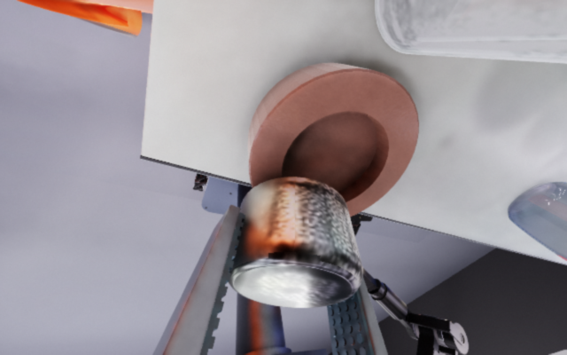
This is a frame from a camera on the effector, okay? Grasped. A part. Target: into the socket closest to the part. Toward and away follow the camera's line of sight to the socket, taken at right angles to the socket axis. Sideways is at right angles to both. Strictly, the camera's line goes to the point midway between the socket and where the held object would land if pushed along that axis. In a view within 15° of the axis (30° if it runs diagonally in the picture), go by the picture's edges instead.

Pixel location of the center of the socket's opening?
(335, 167)
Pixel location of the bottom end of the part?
(293, 215)
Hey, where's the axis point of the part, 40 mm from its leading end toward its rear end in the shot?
(291, 288)
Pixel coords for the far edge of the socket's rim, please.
(347, 201)
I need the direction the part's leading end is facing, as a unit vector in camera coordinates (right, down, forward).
[0.06, -0.66, 0.75]
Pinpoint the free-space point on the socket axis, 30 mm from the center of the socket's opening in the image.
(362, 202)
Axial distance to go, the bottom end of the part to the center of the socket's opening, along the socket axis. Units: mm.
9 mm
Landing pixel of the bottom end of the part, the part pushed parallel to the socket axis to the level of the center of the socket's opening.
(290, 205)
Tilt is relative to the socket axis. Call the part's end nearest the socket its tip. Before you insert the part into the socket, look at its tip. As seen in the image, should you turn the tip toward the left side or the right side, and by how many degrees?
The left side, 15 degrees
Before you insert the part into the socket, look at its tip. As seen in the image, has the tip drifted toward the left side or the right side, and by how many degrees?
The right side, 15 degrees
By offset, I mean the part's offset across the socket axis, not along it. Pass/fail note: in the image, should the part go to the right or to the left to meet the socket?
To the right
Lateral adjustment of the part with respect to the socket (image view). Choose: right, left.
Right
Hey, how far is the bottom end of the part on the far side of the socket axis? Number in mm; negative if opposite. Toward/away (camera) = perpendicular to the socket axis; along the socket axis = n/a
13
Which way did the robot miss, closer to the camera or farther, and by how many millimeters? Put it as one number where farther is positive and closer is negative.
+13 mm
